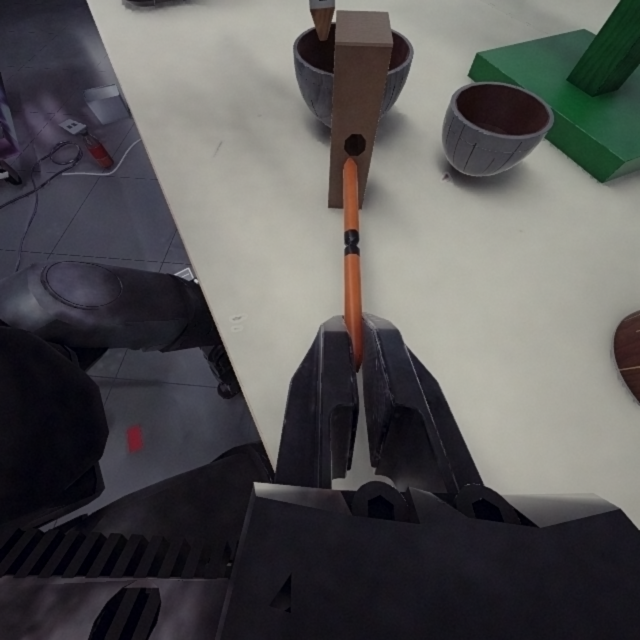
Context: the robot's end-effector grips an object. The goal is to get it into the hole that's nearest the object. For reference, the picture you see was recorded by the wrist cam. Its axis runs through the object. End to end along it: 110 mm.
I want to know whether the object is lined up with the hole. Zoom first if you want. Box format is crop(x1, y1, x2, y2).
crop(290, 110, 390, 210)
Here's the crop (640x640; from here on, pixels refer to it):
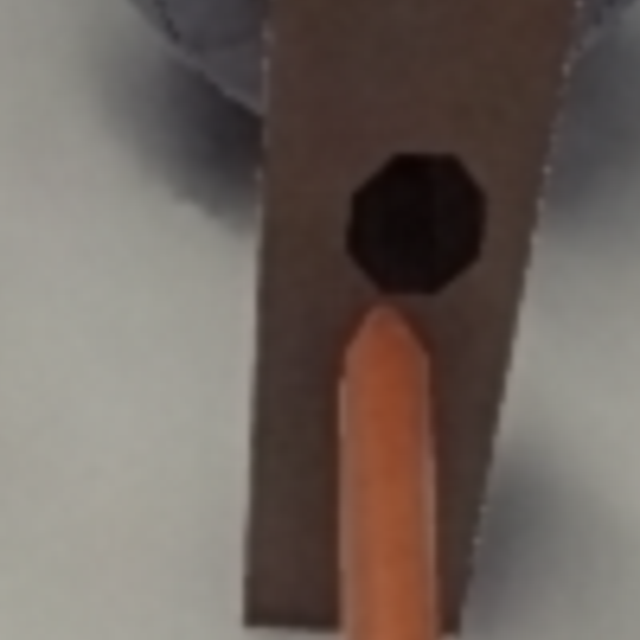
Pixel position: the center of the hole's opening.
[417, 226]
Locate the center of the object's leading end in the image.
[383, 320]
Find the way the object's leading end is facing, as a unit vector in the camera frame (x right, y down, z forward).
[0.03, -0.92, 0.40]
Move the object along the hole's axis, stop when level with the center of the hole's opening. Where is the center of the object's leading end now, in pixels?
[383, 299]
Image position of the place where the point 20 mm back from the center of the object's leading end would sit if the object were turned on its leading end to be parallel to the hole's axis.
[385, 494]
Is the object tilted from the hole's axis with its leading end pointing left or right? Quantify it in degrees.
0 degrees
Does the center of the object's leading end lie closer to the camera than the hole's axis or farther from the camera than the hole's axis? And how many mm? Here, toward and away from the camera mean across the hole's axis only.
6 mm farther
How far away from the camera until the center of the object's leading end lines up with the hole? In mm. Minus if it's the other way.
-6
